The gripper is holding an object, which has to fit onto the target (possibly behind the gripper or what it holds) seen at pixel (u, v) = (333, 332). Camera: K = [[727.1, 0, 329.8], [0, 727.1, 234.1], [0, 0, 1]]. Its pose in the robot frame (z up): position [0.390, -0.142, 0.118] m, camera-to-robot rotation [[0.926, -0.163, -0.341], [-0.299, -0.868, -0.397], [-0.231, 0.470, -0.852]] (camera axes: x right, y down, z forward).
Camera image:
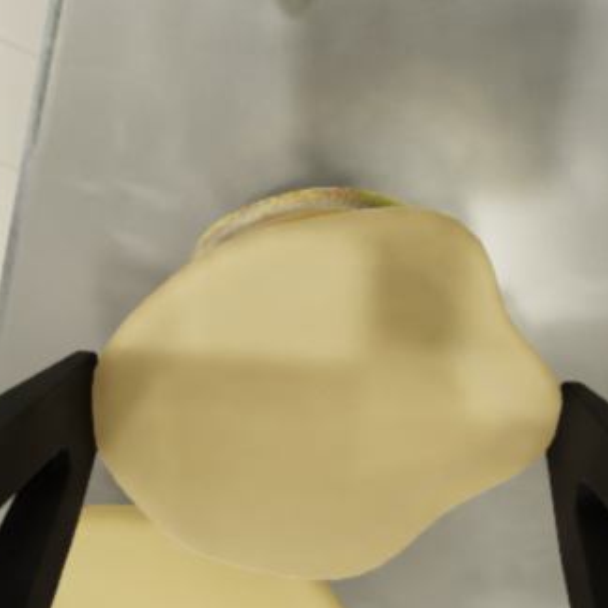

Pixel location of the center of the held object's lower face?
(337,381)

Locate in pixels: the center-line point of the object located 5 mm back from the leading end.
(337,403)

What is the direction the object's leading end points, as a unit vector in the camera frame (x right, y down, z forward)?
[0.03, -0.48, 0.87]

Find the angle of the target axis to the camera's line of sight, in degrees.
38

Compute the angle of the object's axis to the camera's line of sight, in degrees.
40

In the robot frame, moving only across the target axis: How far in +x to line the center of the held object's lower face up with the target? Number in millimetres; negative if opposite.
-2.0

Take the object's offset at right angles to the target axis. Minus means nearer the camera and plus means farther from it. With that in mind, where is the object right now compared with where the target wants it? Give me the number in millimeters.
+1.3 mm

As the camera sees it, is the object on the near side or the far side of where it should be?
the far side

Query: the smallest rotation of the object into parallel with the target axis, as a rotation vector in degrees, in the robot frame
[-4, -11, 0]

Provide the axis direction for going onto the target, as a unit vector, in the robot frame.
[0.00, 0.00, -1.00]

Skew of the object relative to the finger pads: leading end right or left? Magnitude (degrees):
0°

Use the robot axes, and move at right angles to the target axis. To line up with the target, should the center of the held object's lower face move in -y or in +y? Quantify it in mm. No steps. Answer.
3.0 mm +y

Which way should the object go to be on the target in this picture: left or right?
left

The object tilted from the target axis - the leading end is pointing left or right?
left

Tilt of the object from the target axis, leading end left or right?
left
